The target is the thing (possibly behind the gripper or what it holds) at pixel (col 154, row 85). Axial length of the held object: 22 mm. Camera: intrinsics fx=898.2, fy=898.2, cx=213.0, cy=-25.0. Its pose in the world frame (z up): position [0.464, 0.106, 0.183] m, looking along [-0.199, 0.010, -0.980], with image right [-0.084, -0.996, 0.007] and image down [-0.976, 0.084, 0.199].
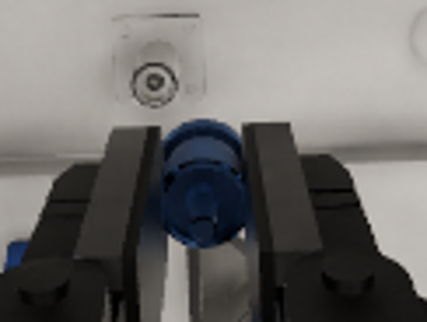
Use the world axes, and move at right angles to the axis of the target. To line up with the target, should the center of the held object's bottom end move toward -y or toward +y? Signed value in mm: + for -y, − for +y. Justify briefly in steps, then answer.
Move to the right ≈ -9.3 mm, along [-0.18, -0.98, 0.00]
Move further from the camera ≈ -3.1 mm, along [-0.98, 0.18, 0.00]
y: -9.3 × -0.98 + -3.1 × 0.18 = 8.6 mm
So: -8.6
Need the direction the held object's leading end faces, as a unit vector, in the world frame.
[0.00, 0.00, -1.00]
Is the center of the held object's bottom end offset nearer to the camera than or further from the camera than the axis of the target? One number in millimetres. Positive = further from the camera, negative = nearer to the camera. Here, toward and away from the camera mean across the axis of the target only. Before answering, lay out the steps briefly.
Leading end at (203, 161), target at (154, 85)
Gap along the axis ≈ 24.6 mm
Pushed straight on, it lands at (204, 106)
Its miss has a component of 16.5 px further from the camera
Scale that way ≈ 5.3 px/mm
Offset = 16.5 / 5.3 = 3.1 mm
So: 3.1
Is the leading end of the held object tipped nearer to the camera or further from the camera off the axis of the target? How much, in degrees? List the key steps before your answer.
If it were straight, the held object would be seen about 23° from end-on
It's seen about 23° from end-on
Its back end leans 23 - 23 = 0°
So: 0°
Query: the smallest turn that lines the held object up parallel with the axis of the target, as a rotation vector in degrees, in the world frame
[0, 0, 0]
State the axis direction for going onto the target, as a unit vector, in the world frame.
[0.00, 0.00, -1.00]
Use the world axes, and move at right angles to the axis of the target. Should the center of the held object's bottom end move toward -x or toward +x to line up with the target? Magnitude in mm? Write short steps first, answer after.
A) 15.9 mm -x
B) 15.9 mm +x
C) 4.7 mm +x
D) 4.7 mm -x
Move to the right ≈ -9.3 mm, along [-0.18, -0.98, 0.00]
Move further from the camera ≈ -3.1 mm, along [-0.98, 0.18, 0.00]
x: -9.3 × -0.18 + -3.1 × -0.98 = 4.7 mm
So: C
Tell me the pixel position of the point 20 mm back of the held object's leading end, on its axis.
(202, 222)
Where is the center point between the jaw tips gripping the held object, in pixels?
(202, 210)
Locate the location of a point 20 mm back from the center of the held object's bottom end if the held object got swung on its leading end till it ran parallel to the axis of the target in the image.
(203, 222)
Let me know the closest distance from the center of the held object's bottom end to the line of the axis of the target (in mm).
9.8 mm
